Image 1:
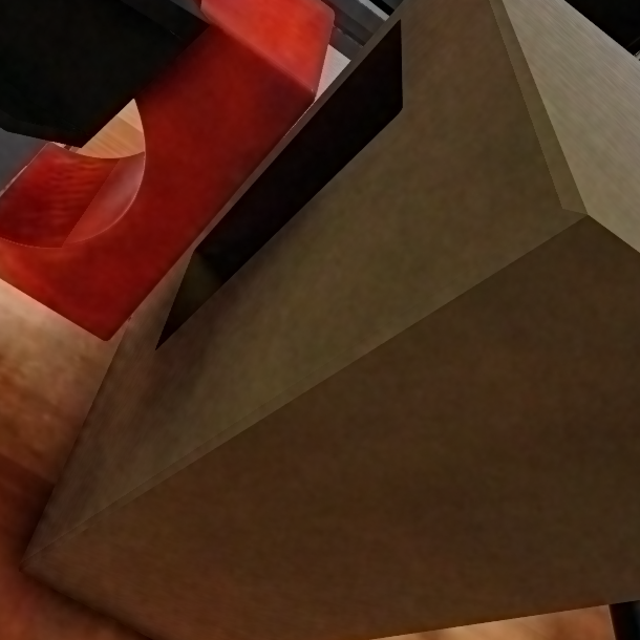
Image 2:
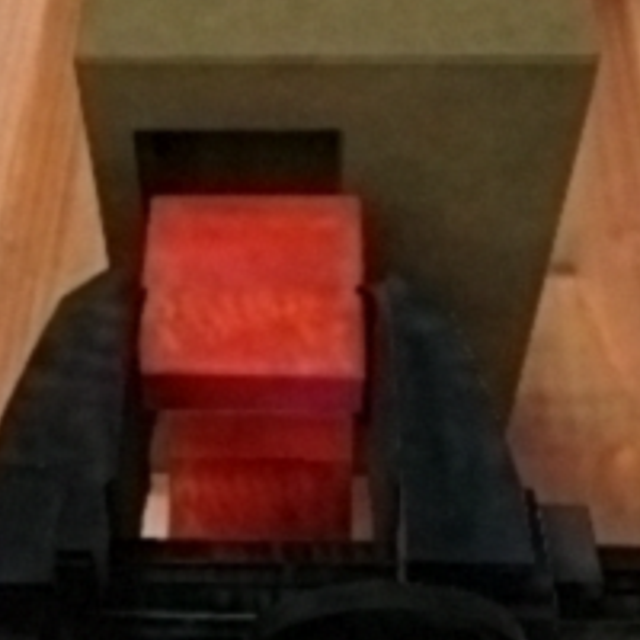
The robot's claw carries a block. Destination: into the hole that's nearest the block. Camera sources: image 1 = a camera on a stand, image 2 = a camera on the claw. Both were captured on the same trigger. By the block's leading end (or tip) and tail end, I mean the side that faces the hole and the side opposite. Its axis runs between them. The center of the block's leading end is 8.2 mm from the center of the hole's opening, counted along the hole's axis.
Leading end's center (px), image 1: (210, 196)
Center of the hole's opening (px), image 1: (264, 202)
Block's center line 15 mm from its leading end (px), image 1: (133, 145)
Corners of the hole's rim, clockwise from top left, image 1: (400, 17), (402, 109), (154, 352), (193, 250)
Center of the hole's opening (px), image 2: (243, 268)
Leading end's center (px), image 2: (260, 321)
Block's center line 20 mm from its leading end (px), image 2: (257, 433)
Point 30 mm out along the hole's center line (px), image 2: (238, 432)
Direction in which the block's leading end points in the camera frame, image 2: [0.04, -0.79, 0.62]
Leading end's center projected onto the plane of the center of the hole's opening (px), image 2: (261, 279)
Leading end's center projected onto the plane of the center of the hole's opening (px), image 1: (251, 223)
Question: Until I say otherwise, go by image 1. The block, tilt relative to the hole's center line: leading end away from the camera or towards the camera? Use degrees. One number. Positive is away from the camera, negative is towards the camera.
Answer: -1
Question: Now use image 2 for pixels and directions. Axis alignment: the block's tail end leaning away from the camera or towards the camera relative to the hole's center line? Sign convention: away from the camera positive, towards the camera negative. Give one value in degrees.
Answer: 0
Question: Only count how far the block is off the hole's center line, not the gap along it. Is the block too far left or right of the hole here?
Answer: right
